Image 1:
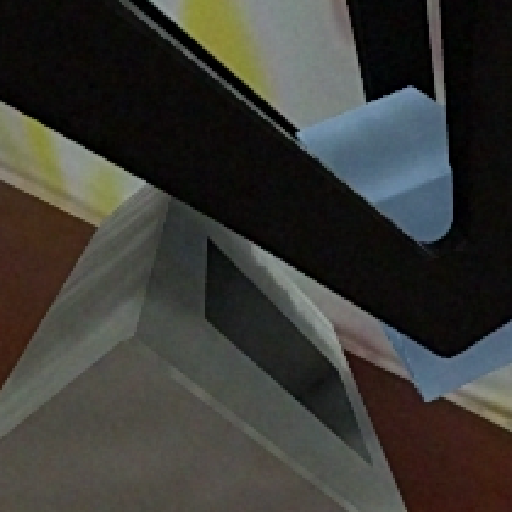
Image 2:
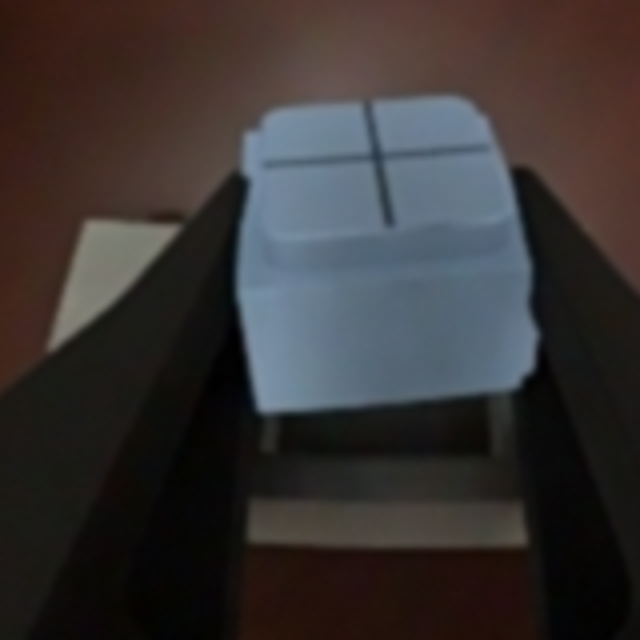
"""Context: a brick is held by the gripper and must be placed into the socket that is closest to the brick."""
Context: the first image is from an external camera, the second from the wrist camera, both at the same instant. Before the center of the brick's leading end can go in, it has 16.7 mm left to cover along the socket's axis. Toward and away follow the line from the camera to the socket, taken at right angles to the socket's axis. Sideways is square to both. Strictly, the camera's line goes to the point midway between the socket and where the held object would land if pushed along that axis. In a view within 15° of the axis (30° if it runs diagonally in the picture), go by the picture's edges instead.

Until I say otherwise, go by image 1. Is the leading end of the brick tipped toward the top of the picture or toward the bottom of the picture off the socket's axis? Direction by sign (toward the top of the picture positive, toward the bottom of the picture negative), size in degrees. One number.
13

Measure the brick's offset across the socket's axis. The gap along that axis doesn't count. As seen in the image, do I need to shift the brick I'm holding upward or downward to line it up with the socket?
downward

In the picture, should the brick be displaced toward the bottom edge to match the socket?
Yes

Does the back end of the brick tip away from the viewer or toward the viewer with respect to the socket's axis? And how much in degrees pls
7 deg away

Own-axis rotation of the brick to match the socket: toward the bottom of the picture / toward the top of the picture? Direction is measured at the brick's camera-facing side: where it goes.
Up

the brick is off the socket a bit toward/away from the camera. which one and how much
toward, 1 mm

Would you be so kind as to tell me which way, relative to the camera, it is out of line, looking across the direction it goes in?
Toward the camera
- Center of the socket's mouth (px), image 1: (289, 350)
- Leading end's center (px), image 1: (361, 271)
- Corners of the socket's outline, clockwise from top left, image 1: (207, 236), (338, 369), (374, 469), (204, 318)
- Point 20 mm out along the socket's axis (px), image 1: (390, 272)
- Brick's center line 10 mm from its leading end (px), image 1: (421, 244)
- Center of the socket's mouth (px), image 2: (384, 354)
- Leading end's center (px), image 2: (381, 312)
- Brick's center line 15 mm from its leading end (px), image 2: (378, 220)
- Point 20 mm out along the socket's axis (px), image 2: (382, 279)
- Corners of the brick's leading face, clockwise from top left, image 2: (258, 244), (479, 226), (532, 387), (257, 414)
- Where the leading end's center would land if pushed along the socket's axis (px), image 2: (383, 371)
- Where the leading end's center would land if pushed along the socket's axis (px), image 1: (276, 338)
